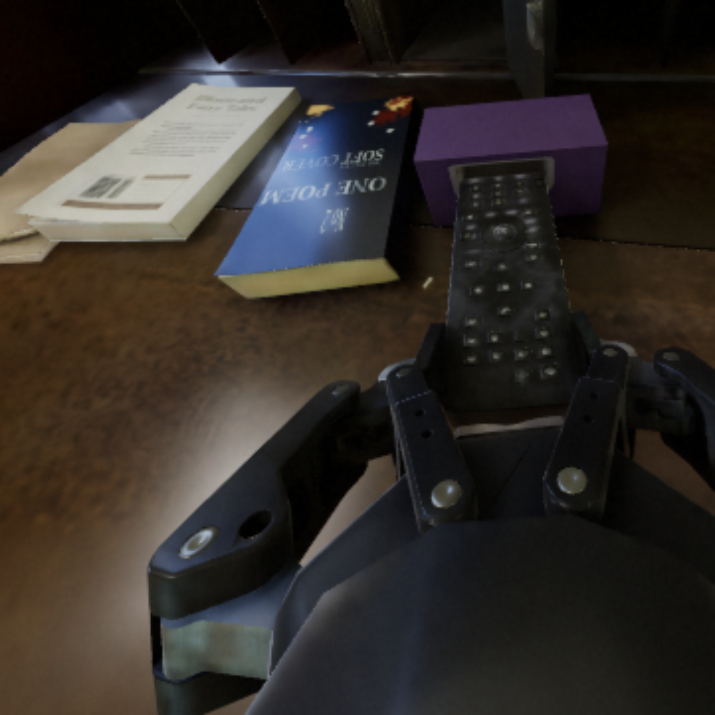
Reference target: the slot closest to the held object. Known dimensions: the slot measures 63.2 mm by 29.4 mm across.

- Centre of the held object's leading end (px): (502, 186)
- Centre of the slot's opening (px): (502, 178)
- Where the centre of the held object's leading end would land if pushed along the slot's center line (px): (502, 180)

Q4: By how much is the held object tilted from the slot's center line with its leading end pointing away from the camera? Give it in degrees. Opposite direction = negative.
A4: 4

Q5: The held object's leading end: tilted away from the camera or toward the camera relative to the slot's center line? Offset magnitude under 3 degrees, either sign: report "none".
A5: Away

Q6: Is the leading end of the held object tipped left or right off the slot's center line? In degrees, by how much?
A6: 0 degrees

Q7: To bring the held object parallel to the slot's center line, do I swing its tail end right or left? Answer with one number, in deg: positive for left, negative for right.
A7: 0

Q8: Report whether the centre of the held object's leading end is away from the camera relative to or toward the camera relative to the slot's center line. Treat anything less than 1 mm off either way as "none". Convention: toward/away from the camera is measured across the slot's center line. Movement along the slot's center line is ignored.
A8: Away
